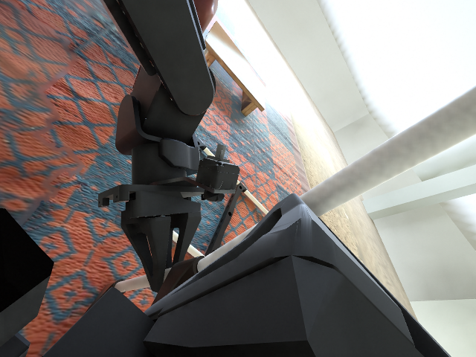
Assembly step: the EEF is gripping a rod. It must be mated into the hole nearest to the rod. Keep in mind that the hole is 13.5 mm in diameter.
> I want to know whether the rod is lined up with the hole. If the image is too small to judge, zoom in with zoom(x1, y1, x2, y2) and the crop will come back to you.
zoom(130, 210, 230, 310)
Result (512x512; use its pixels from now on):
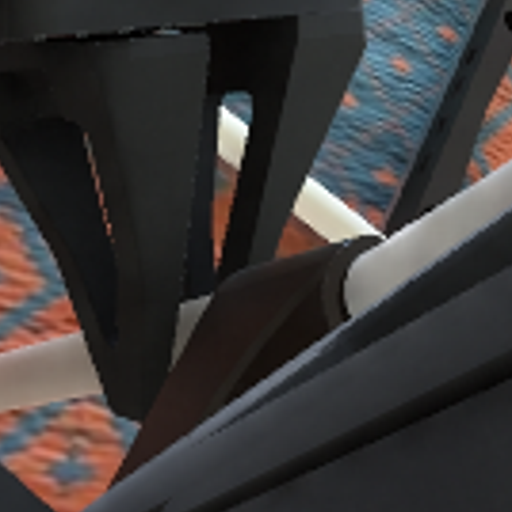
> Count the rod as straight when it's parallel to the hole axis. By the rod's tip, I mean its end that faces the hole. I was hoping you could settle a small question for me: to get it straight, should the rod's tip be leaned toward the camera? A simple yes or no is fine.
Yes
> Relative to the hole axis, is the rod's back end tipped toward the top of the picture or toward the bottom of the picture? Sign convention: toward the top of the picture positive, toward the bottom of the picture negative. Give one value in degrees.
9
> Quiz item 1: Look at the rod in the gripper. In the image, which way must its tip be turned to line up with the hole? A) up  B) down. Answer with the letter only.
A
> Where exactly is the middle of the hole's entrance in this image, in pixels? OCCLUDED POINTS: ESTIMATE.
(371, 296)
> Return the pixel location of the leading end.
(381, 292)
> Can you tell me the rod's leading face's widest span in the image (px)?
87 px
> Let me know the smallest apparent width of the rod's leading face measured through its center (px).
71 px
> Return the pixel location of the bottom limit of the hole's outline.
(378, 341)
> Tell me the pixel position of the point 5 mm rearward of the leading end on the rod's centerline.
(397, 283)
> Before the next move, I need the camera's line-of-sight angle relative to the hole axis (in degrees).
38°
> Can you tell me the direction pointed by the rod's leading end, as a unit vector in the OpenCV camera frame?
[-0.61, 0.56, 0.56]
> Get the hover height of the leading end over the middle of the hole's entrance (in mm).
2.8 mm
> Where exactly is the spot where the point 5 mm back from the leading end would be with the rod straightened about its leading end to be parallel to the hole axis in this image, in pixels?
(401, 287)
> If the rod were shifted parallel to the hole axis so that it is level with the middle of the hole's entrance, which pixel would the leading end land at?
(371, 295)
